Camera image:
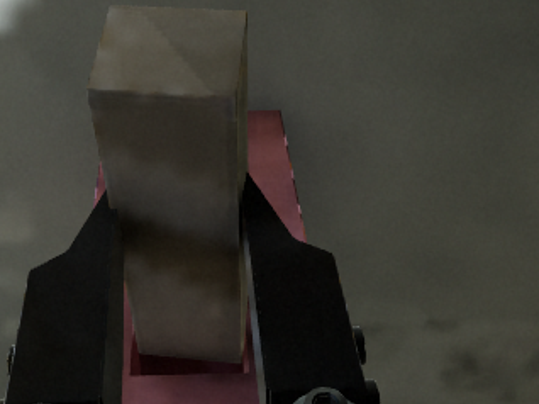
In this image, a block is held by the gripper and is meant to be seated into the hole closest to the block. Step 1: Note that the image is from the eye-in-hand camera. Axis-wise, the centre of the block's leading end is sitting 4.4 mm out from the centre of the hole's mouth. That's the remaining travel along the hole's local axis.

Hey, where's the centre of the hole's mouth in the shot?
(188, 336)
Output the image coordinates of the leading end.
(195, 319)
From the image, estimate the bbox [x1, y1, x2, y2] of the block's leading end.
[138, 278, 249, 364]
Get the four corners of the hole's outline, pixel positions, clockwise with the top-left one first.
(134, 304), (242, 301), (249, 372), (129, 376)
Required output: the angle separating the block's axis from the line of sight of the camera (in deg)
29°
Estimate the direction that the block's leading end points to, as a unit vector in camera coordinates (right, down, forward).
[0.07, 0.69, 0.72]
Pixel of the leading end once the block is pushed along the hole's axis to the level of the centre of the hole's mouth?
(195, 334)
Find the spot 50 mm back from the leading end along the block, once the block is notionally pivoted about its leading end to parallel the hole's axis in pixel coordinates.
(185, 126)
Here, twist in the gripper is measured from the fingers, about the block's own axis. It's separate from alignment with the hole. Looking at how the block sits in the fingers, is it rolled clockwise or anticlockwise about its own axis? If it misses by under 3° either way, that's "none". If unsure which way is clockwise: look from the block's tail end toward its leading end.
Clockwise
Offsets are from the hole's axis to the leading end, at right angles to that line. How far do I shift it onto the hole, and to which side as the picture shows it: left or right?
2 mm to the left
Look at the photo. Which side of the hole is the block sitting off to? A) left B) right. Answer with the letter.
B
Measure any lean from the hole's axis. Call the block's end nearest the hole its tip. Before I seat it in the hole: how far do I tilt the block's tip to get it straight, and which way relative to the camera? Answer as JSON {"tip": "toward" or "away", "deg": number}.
{"tip": "toward", "deg": 18}
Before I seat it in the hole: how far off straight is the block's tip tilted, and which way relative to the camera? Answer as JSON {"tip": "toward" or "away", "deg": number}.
{"tip": "away", "deg": 18}
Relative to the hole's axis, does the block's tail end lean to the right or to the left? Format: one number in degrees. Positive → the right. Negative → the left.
-1
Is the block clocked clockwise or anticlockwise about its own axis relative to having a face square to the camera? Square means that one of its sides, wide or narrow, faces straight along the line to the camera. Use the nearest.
Clockwise
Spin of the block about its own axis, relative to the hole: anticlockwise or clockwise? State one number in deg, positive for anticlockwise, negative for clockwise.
-9
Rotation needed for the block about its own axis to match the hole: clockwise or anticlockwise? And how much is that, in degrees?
Anticlockwise, 9°
